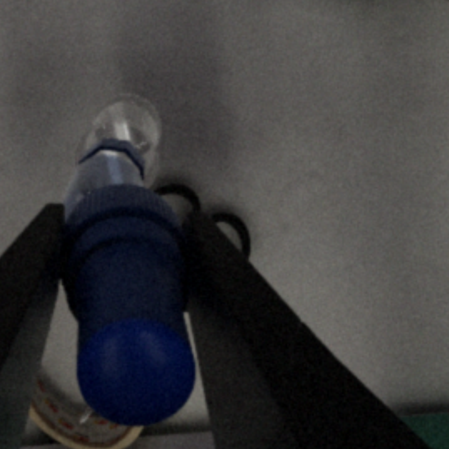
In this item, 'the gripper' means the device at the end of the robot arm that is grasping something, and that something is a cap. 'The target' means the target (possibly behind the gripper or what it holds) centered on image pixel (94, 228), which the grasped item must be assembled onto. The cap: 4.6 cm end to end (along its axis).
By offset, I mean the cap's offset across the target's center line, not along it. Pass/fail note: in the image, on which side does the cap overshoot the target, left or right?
Right
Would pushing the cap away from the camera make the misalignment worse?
No
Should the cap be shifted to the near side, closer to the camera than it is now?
No
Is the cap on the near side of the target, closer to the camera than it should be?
Yes
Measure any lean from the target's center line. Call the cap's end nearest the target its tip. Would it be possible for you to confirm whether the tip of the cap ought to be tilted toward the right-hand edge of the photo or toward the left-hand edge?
It ought to be tilted toward the right-hand edge.
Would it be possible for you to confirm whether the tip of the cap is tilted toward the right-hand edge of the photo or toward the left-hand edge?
It is tilted toward the left-hand edge.
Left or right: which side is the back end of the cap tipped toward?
Right
